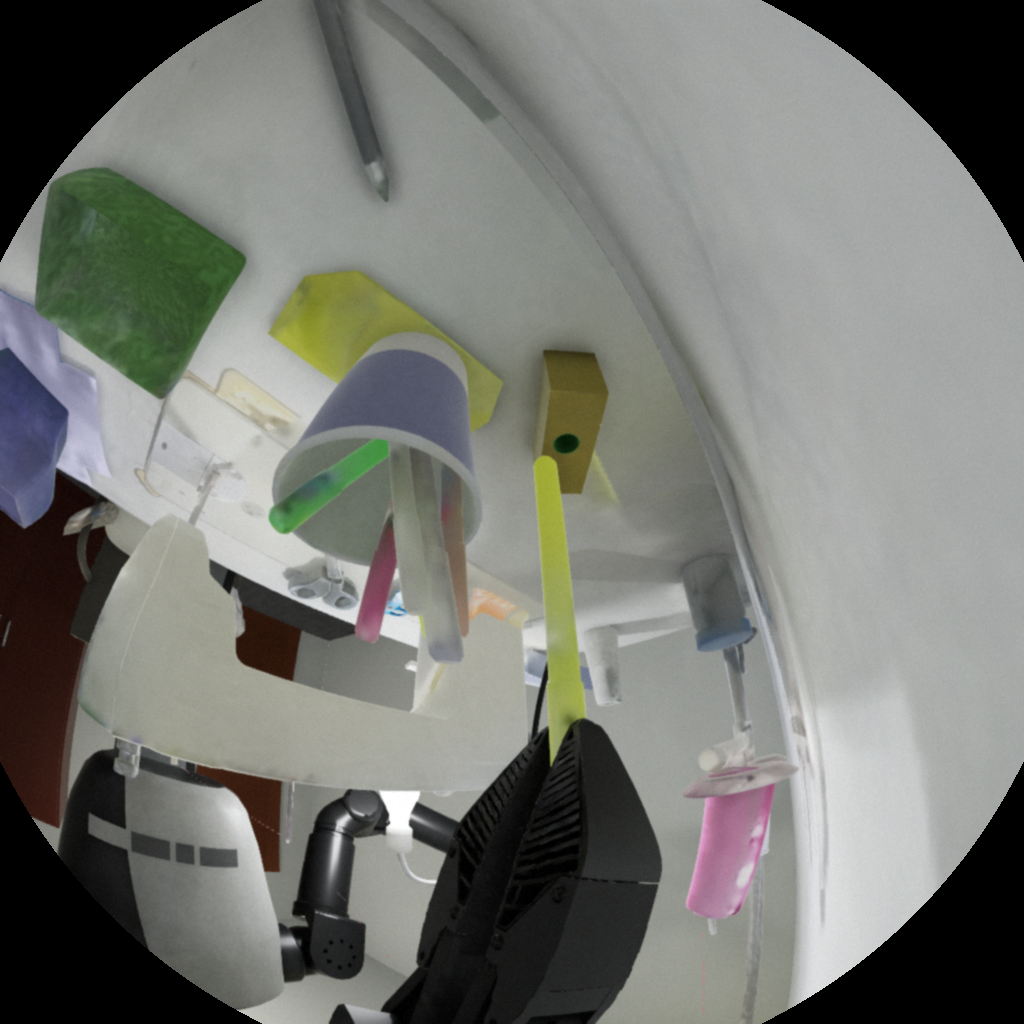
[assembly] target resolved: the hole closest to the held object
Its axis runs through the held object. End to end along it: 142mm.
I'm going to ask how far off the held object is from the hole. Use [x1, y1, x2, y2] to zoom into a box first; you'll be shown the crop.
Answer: [450, 360, 610, 520]
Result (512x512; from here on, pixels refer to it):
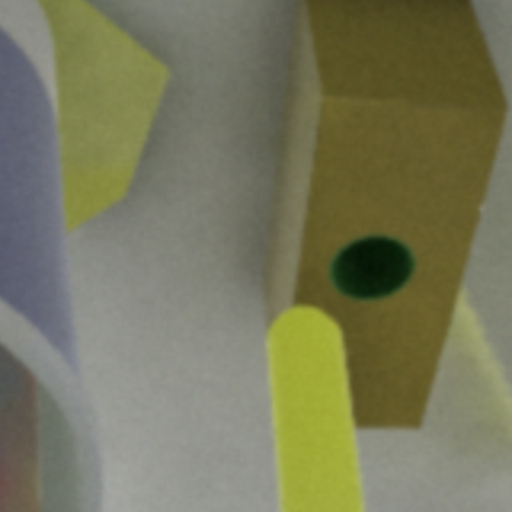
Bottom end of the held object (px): [301, 323]
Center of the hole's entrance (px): [372, 268]
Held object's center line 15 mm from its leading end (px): [309, 400]
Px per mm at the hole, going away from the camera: 4.3
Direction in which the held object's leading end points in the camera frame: [-0.02, -0.80, 0.60]
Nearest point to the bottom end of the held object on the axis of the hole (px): [388, 364]
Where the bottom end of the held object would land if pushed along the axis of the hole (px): [290, 227]
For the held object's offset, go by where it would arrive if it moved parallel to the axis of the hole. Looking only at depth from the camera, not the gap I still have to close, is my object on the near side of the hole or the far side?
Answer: It's on the near side.
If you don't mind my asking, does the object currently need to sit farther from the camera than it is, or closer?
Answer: farther
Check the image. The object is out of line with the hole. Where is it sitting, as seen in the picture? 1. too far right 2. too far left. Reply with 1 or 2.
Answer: 2
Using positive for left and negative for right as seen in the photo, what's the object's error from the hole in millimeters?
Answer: +12 mm
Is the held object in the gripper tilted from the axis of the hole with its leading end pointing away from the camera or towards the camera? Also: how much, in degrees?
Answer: Away, 1°
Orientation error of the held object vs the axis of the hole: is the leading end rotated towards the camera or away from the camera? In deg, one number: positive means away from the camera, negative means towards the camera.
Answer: 1
